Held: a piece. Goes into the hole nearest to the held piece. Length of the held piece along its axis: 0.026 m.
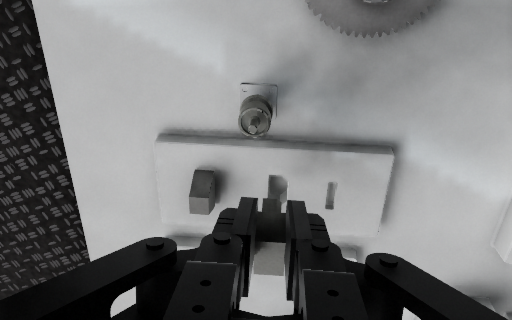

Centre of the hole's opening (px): (277, 191)
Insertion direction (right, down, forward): [0.07, -0.47, 0.88]
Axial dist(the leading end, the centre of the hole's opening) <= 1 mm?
No
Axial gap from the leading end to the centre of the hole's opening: 25.4 mm
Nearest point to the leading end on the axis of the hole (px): (276, 221)
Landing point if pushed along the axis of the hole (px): (273, 182)
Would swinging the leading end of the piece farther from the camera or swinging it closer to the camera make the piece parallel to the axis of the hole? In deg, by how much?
11° farther
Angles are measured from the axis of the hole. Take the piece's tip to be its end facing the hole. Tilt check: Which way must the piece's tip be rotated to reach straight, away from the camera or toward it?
The tip must be rotated 11° away from the camera.
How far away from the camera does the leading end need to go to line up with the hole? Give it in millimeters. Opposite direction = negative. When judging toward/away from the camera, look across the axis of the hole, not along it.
5.3
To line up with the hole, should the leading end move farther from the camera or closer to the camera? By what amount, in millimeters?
5.3 mm farther
